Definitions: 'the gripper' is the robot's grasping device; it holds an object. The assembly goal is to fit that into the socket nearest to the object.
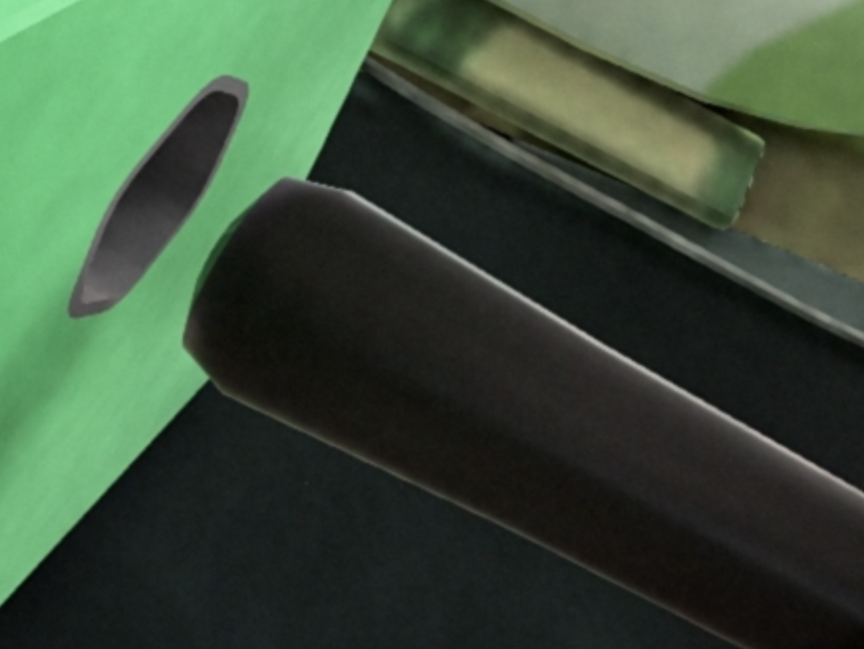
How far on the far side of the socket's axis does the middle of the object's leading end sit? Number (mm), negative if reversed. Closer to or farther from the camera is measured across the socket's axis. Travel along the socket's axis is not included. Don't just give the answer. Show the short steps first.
Leading end at x=222, y=253, socket at x=163, y=196
Gap along the axis ≈ 6.6 mm
Pushed straight in, it lands at x=148, y=210
Its miss has a component of 4.9 px towards the camera
Scale that way ≈ 3.13 px/mm
Offset = 4.9 / 3.13 = 1.6 mm
Answer: -1.6

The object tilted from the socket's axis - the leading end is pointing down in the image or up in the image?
down

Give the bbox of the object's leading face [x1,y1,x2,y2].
[164, 166, 276, 340]

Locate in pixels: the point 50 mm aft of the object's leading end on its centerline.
x=760, y=544

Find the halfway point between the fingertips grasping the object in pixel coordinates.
x=823, y=616

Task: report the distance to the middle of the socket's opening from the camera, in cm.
12.4 cm

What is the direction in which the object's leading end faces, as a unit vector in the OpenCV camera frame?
[-0.86, -0.49, -0.13]

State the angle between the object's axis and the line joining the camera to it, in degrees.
78°

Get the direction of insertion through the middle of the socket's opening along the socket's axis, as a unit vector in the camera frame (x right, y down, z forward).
[-0.84, -0.52, -0.14]

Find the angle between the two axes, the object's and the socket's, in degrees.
2°
